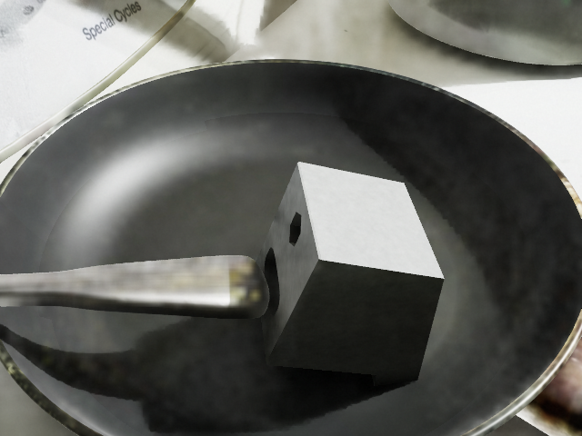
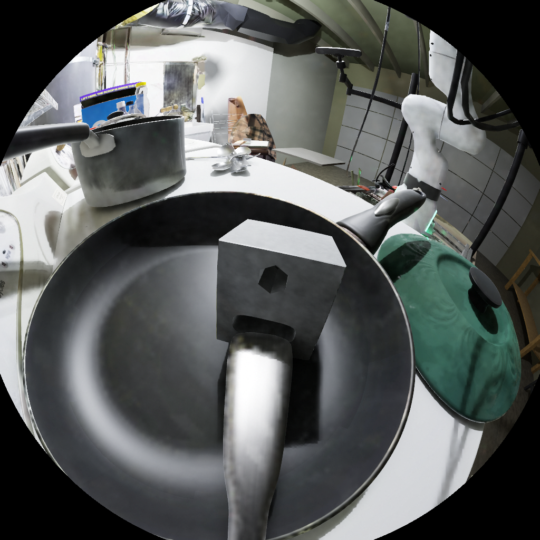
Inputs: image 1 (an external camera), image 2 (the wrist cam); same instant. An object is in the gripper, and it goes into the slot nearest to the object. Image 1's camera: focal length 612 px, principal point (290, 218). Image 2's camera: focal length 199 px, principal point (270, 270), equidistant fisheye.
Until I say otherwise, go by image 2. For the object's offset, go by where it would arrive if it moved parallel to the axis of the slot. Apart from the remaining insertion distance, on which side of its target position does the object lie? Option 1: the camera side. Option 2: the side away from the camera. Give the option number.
2

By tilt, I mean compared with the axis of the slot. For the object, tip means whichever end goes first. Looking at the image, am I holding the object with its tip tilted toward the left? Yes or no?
Yes

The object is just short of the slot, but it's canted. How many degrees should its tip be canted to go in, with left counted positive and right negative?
-8°

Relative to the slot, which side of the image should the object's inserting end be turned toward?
Right

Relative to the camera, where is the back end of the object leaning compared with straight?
Away from the camera
